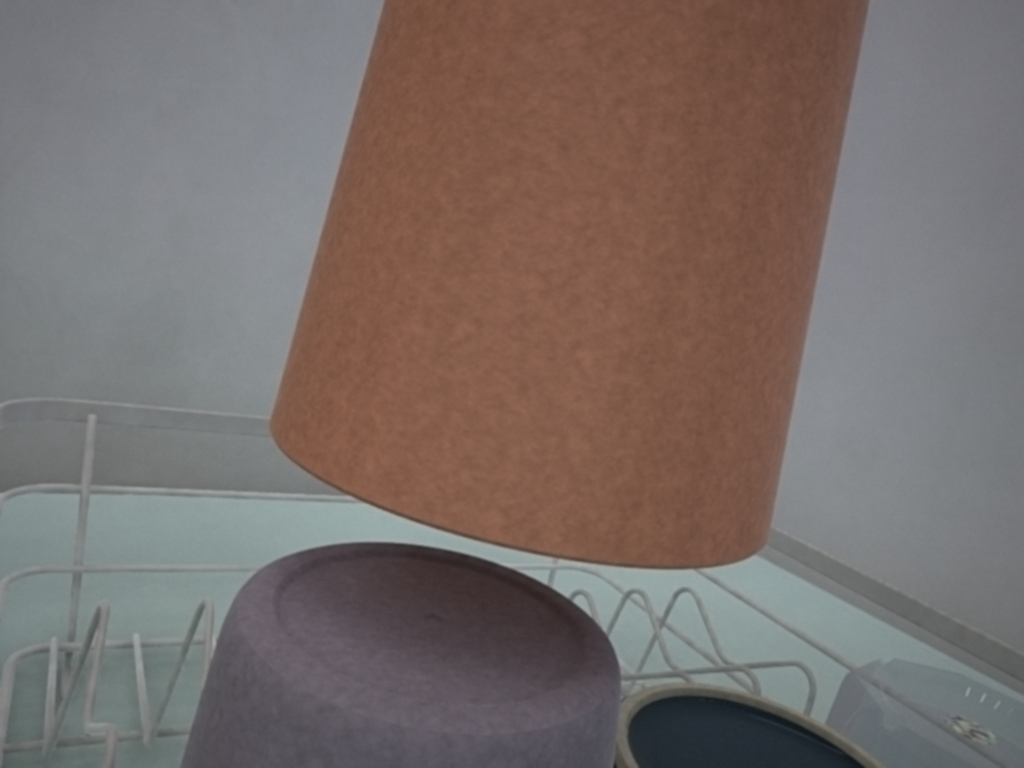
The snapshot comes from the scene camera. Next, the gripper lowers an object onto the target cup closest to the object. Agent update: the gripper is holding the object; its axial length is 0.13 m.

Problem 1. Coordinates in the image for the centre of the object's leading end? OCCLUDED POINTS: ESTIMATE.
(520, 463)

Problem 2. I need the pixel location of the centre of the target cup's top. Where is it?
(434, 612)

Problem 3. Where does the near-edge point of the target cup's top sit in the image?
(402, 720)

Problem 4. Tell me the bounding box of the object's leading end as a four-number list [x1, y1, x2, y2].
[269, 396, 768, 571]

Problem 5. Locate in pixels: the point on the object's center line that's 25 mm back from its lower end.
(551, 327)

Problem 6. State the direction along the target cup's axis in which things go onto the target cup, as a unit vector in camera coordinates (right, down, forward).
[-0.21, 0.97, 0.14]

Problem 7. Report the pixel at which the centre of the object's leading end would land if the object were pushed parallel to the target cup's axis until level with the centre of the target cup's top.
(495, 573)

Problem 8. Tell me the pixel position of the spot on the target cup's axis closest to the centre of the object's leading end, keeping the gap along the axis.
(461, 484)

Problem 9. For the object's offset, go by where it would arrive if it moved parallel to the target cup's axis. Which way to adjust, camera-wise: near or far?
Near.

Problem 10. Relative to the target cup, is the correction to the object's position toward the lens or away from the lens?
Toward the lens

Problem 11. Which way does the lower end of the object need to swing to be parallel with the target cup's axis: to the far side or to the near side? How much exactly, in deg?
1° to the near side

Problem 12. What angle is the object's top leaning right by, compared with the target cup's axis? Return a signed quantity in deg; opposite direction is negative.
0
